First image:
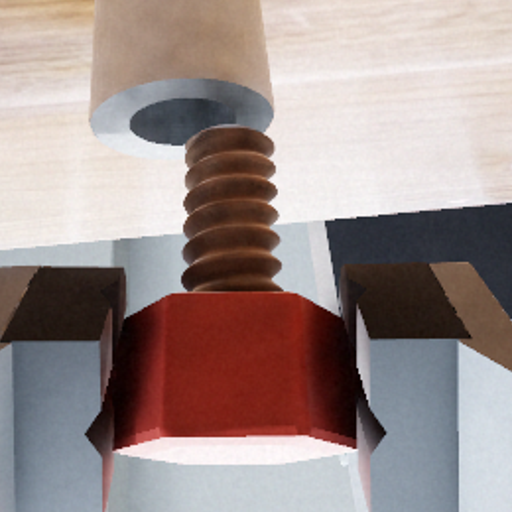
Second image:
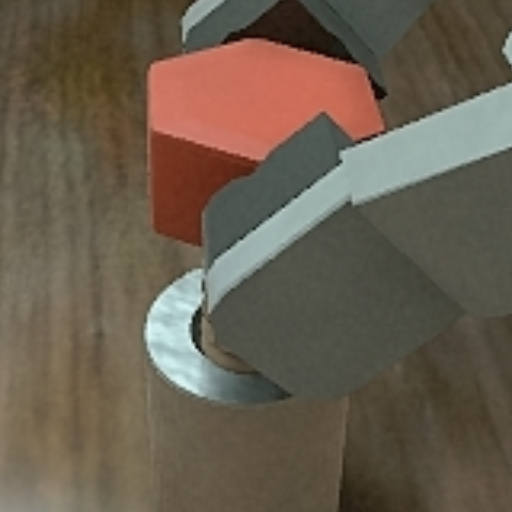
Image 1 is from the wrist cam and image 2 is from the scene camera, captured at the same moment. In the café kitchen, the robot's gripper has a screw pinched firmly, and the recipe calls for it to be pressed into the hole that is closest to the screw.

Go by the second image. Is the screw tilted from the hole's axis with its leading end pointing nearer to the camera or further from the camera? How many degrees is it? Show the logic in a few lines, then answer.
If it were straight, the screw would be seen about 44° from end-on
It's seen about 48° from end-on
Its tail end leans 48 - 44 = 4° further from the camera, so its leading end points nearer to the camera
Answer: nearer, 4°
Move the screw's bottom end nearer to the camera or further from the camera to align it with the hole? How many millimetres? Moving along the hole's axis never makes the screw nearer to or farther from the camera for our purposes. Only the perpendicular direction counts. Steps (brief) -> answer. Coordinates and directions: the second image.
The second image: leading end at (253, 346), hole at (251, 326)
The first image: leading end at (230, 141), hole at (183, 123)
Let g be the gap along the axis, d the offset away from the second image's camera, and s the offset to the right in the second image
s ≈ 0.4 mm
In the second image it looks -2.3 mm out along the axis: 0.71 g + 0.71 d = -2.3
In the first image it looks 6.3 mm across the axis (right is positive): -1.0 d + 0.07 s = 6.3
Solving: g = 3.0 mm, d = -6.3 mm
Answer: further, 6.3 mm
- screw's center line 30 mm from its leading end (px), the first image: (233, 405)
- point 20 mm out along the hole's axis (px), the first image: (189, 279)
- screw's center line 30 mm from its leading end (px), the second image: (263, 129)
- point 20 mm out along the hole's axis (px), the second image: (253, 201)
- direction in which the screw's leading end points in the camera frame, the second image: [-0.15, 0.81, 0.57]
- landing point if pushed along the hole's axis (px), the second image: (253, 363)
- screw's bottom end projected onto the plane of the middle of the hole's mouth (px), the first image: (228, 120)
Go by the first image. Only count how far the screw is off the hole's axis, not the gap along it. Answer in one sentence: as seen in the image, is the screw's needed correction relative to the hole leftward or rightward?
Its needed correction is leftward.
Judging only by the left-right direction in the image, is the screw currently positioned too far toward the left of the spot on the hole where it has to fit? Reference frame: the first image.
No
